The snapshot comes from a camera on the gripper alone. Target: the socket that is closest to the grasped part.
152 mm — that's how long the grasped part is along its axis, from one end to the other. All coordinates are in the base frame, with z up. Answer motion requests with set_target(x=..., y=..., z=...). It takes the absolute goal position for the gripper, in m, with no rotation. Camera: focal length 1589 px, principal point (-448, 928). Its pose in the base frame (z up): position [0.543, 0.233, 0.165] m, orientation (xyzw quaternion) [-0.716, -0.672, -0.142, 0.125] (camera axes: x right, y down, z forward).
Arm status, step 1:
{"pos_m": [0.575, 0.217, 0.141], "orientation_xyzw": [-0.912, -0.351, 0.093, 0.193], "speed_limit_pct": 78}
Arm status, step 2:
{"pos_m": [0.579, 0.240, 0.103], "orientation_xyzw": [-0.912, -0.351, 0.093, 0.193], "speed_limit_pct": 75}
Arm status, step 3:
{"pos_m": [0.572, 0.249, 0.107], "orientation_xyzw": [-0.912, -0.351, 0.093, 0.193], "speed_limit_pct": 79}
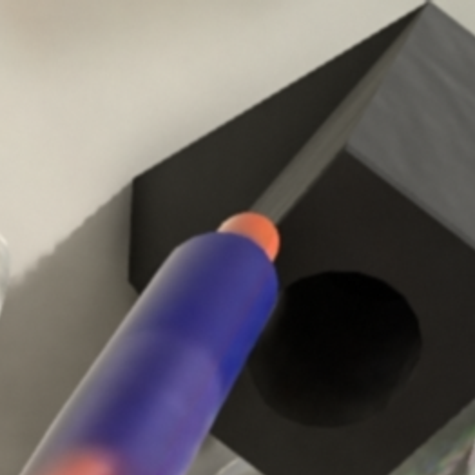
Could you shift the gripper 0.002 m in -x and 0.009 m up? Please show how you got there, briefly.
Now at [0.572, 0.249, 0.107]
Move by [-0.002, 0.000, 0.009]
x: 0.572 - 0.002 = 0.570
y: 0.249 + 0.000 = 0.249
z: 0.107 + 0.009 = 0.116
So: set_target(x=0.570, y=0.249, z=0.116)
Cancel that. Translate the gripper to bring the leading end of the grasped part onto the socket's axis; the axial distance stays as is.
set_target(x=0.585, y=0.258, z=0.104)
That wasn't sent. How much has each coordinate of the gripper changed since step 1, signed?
[-0.003, 0.032, -0.034]
